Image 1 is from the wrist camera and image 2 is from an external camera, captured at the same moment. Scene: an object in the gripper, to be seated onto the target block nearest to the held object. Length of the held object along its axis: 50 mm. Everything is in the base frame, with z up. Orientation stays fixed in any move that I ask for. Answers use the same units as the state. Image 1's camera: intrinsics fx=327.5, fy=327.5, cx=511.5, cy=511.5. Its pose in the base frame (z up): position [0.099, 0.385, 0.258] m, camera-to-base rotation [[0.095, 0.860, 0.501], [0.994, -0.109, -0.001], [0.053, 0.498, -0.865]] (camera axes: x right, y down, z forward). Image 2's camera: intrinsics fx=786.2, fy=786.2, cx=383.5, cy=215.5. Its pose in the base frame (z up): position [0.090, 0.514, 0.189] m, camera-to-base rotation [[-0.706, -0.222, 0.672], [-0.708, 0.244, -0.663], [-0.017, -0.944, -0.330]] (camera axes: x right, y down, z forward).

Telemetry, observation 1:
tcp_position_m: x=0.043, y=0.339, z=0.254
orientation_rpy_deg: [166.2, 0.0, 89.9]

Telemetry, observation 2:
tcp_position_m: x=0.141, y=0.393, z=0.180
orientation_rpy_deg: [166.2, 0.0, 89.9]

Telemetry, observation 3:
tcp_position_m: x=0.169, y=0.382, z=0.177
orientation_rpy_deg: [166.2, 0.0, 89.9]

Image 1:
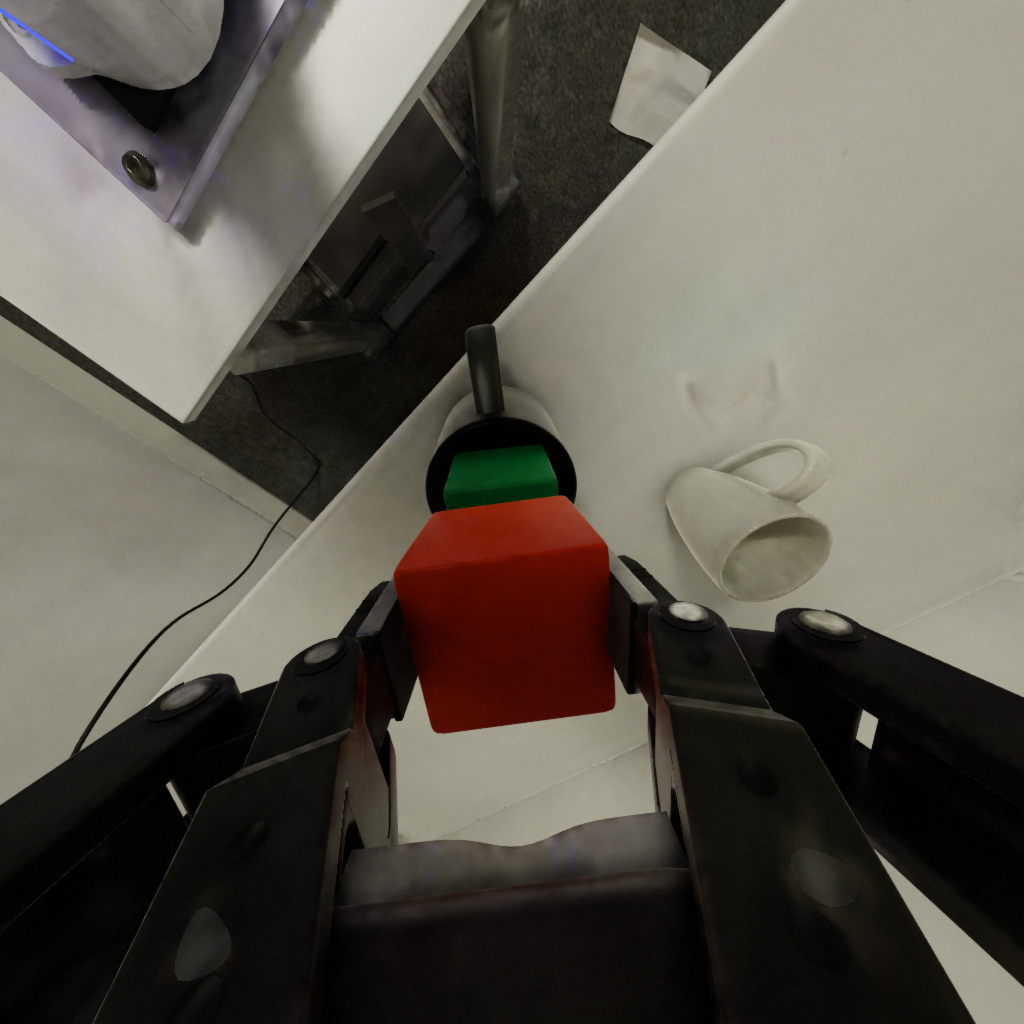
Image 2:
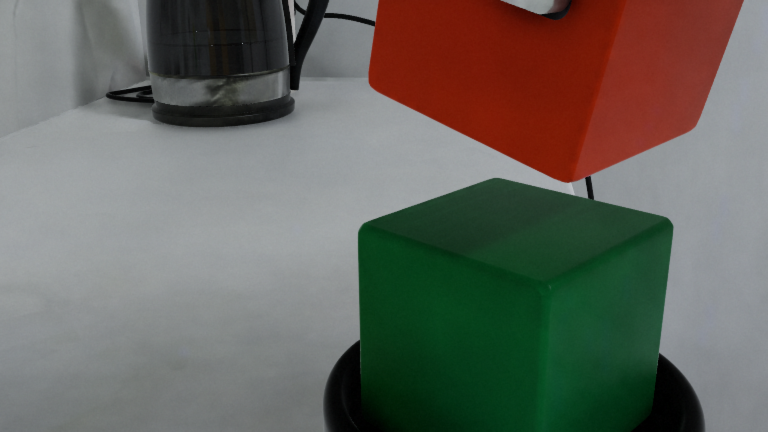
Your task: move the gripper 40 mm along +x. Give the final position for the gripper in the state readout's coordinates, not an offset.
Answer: x=0.209, y=0.382, z=0.177
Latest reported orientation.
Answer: [166.2, 0.0, 89.9]
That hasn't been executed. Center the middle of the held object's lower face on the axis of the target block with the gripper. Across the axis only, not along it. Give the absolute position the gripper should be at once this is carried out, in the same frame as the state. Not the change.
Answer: x=0.172, y=0.382, z=0.177
